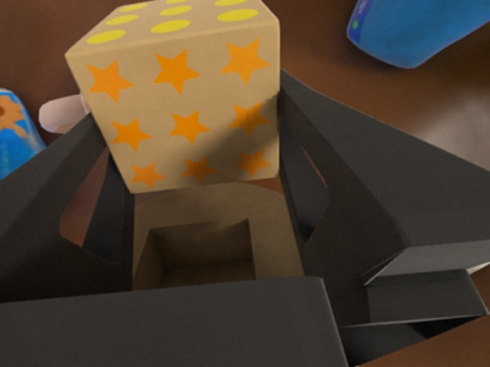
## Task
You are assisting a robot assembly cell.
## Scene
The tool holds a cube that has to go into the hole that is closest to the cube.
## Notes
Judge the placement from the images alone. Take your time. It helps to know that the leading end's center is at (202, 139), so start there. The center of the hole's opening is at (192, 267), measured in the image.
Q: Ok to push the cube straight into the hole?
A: Not yet. Swing the cube's rear end 13° further from the camera, pivoting on its leading end. Shift the cube 18.4 mm to the left and 14.9 mm nearer to the camera. Then push it straight in.
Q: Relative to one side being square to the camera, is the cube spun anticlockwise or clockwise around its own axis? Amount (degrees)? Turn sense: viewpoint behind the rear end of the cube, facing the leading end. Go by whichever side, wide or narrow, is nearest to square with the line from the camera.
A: clockwise, 7°
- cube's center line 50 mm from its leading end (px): (178, 24)
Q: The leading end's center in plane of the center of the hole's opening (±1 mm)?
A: no
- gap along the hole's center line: 54.3 mm
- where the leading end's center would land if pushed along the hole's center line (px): (223, 232)
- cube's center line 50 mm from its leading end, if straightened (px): (176, 20)
